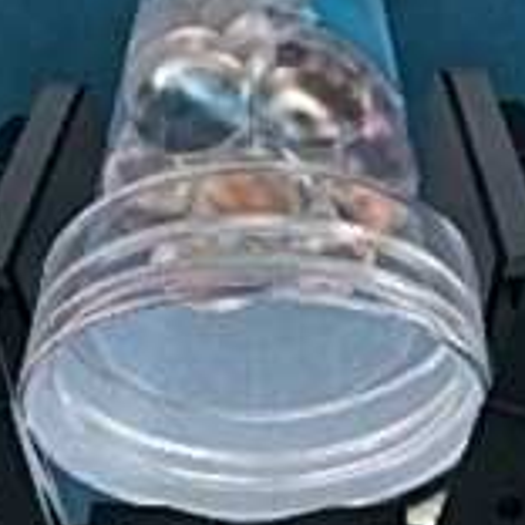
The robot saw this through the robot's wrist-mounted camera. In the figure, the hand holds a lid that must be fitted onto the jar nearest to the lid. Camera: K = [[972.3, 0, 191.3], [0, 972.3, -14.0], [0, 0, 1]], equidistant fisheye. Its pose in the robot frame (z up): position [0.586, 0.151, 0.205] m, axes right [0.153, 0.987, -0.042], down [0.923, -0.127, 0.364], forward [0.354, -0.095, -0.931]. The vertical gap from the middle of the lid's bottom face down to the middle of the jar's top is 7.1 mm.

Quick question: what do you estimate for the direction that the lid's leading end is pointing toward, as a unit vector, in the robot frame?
[-0.24, 0.05, -0.97]

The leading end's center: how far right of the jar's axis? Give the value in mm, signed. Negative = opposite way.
+1

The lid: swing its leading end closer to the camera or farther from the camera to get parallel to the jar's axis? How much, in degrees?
14 degrees farther

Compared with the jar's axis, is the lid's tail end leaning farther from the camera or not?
Yes

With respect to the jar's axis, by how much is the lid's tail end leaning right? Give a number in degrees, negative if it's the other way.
-1

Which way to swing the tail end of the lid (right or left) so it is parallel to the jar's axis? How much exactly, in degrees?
1 degree right

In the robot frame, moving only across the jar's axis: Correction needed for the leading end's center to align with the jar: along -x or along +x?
+x

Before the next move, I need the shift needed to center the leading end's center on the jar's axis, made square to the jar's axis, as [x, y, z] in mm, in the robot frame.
[4.6, -1.1, 0.0]

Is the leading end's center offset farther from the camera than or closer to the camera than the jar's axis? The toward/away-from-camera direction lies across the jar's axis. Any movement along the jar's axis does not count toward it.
Closer

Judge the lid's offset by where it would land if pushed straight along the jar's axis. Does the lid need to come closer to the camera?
No.

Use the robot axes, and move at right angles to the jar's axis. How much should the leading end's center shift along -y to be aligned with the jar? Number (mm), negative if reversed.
+1
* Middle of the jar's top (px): [255, 300]
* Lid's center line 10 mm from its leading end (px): [259, 374]
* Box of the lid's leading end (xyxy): [42, 156, 475, 413]
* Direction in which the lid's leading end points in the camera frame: [0.05, -0.58, 0.81]
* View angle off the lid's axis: 54 degrees
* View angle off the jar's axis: 40 degrees
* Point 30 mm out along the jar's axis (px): [257, 468]
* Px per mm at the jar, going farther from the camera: 5.6
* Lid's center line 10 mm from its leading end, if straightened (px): [261, 361]
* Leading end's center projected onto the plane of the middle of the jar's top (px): [259, 273]
